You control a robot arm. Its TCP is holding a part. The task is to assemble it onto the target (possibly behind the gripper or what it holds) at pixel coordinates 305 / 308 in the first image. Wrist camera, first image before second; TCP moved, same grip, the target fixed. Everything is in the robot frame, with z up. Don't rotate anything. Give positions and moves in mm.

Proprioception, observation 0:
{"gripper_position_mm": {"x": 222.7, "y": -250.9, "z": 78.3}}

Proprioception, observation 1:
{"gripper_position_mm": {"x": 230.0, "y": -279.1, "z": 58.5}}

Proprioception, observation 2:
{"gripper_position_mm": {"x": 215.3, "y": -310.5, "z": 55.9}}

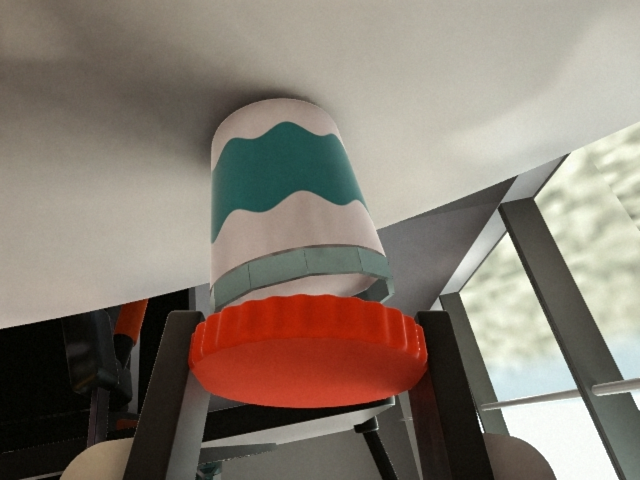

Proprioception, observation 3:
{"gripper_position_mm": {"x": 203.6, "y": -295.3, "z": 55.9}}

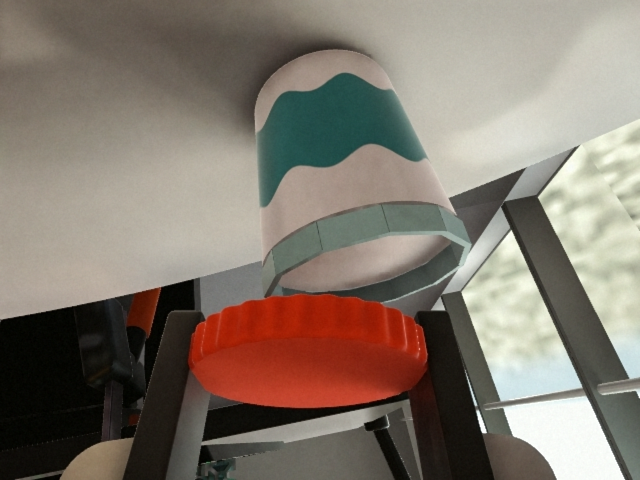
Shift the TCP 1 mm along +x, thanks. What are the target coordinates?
{"x": 204.6, "y": -295.3, "z": 55.9}
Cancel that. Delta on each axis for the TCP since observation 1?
{"x": -26.4, "y": -16.2, "z": -2.6}
